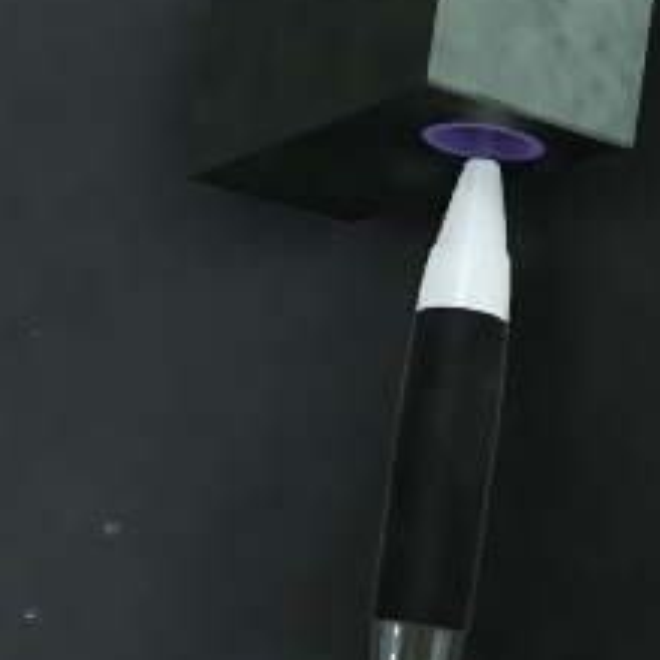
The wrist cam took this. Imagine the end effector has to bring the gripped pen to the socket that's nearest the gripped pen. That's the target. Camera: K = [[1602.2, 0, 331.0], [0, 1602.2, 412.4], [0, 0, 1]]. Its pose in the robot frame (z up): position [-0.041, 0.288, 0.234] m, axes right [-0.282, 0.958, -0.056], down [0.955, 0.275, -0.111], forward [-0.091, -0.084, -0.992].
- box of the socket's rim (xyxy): [433, 126, 532, 157]
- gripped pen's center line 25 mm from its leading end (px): (453, 375)
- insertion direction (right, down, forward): [0.15, -0.98, 0.10]
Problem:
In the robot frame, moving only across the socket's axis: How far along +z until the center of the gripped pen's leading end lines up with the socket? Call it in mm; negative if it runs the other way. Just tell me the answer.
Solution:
-2.2
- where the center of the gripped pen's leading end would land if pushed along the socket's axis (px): (486, 137)
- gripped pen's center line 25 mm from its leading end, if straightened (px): (452, 378)
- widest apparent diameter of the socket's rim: 100 px
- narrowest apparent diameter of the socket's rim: 28 px
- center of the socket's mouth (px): (483, 142)
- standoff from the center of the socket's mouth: 3.2 mm
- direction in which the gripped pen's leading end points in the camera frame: [0.15, -0.97, 0.19]
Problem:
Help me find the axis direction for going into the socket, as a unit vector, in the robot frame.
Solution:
[-0.99, -0.14, 0.00]
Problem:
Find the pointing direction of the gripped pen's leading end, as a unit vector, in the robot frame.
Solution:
[-0.99, -0.14, -0.09]
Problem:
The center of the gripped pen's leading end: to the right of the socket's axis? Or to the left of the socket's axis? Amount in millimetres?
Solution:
0.3 mm right
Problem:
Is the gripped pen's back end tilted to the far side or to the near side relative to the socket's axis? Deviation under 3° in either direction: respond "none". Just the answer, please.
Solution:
near side
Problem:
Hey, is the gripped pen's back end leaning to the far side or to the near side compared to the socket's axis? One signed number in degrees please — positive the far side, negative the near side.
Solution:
-5
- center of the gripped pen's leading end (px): (483, 164)
